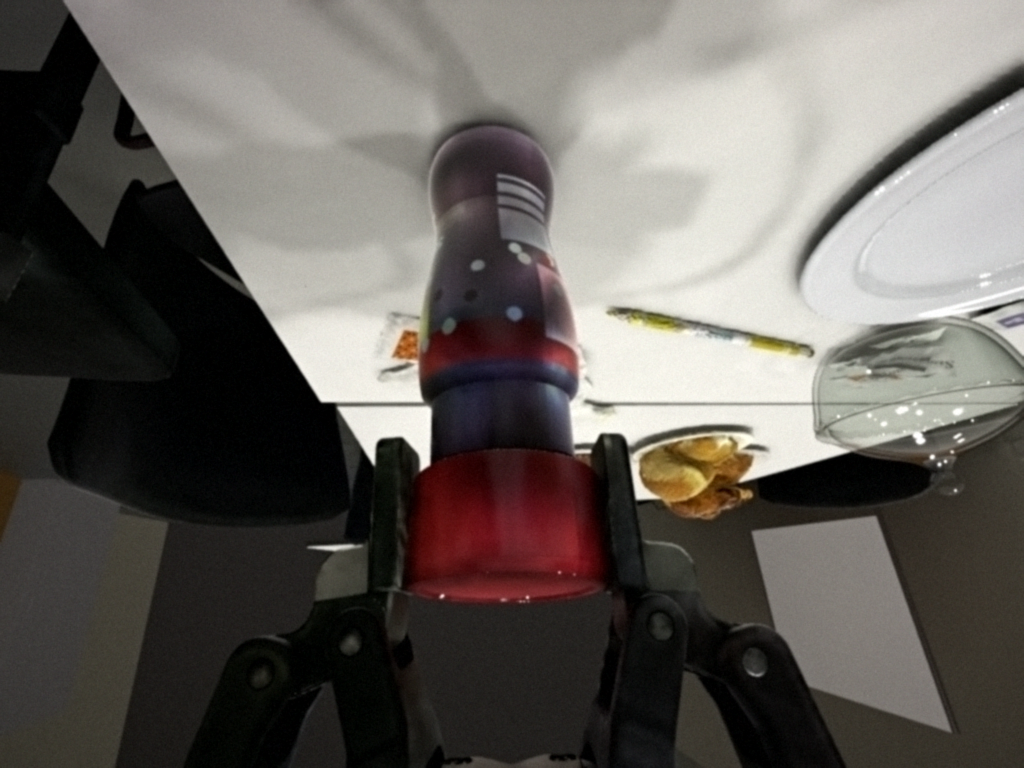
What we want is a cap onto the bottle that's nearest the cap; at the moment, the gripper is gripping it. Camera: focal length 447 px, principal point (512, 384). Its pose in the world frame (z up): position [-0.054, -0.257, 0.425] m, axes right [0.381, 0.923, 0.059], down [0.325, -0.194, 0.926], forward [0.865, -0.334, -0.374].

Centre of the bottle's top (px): (503, 465)
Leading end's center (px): (506, 485)
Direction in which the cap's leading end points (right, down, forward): [-0.01, -0.84, 0.54]
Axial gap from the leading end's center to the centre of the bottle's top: 5.7 mm
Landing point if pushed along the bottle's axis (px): (505, 465)
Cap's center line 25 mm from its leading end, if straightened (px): (511, 581)

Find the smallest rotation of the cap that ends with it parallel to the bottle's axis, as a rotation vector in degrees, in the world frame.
[1, 11, 0]

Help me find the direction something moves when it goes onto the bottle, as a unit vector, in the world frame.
[0.00, 0.00, -1.00]

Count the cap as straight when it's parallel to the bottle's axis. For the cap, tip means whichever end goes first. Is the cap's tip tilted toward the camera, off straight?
No.

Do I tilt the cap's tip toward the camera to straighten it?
Yes.

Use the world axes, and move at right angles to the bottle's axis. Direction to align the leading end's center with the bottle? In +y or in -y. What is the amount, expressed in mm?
-y, 0.6 mm

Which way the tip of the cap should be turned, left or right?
It should be turned to the left.

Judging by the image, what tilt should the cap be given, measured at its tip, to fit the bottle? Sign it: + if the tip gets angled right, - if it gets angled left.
-3°
